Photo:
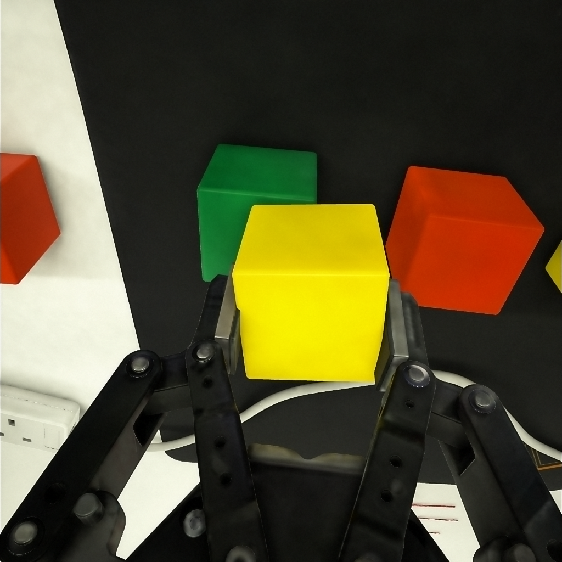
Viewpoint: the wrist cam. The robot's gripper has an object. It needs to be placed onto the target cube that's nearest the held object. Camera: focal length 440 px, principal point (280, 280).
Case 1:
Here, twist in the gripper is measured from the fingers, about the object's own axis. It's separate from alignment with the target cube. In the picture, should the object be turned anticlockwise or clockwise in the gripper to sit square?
clockwise

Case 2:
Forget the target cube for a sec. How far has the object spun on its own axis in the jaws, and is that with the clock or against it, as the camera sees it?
7 degrees against the clock

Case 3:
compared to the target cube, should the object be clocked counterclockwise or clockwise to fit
clockwise

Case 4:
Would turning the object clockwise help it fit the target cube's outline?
Yes.

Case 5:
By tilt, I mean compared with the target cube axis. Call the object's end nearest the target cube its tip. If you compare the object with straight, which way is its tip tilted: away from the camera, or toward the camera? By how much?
Away from the camera, 3 degrees

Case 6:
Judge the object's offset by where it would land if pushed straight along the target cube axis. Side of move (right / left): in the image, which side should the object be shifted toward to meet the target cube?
Left
